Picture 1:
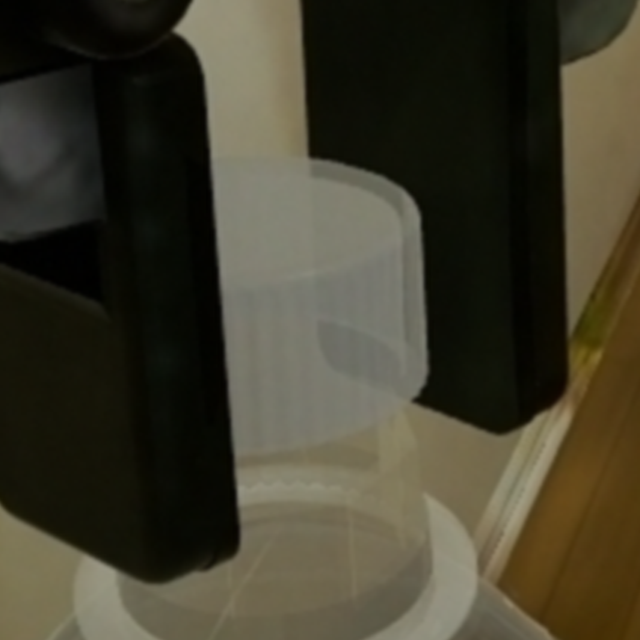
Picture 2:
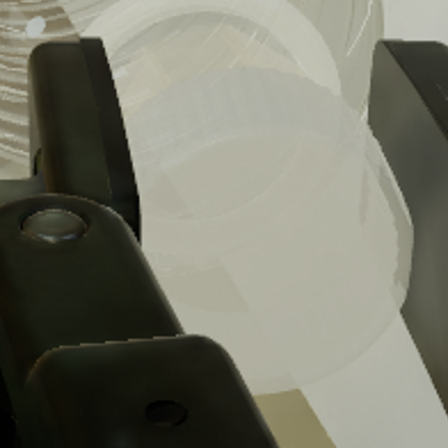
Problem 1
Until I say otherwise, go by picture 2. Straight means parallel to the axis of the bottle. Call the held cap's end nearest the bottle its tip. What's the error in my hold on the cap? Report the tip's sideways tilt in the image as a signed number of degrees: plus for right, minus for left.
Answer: 6°

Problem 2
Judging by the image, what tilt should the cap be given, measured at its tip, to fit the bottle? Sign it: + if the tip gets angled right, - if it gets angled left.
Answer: -6°

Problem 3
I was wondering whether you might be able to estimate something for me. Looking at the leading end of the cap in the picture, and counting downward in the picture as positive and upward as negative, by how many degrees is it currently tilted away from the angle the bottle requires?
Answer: -4°

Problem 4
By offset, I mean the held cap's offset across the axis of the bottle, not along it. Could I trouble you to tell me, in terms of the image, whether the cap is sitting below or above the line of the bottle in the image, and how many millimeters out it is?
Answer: Below, 2 mm
